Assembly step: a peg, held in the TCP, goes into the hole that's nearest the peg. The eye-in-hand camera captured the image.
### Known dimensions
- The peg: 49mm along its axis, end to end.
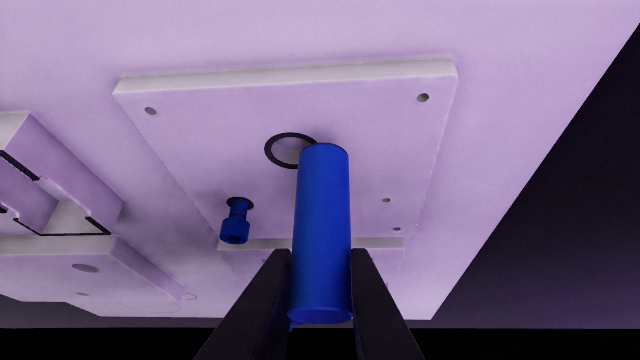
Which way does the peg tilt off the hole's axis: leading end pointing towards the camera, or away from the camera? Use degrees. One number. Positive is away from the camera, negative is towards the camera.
0
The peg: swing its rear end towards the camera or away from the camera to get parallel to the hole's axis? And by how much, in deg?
0°
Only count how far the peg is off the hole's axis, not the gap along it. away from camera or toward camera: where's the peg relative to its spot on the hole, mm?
toward camera, 16.4 mm
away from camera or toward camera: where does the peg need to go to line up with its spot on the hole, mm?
away from camera, 16.4 mm
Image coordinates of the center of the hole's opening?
(293, 152)
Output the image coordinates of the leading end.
(323, 157)
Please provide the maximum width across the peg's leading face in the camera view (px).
50
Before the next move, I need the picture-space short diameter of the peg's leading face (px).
31
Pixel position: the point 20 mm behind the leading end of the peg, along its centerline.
(322, 211)
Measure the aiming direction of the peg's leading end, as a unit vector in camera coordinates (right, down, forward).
[0.02, -0.82, 0.57]
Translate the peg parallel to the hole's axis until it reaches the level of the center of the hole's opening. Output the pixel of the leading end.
(324, 124)
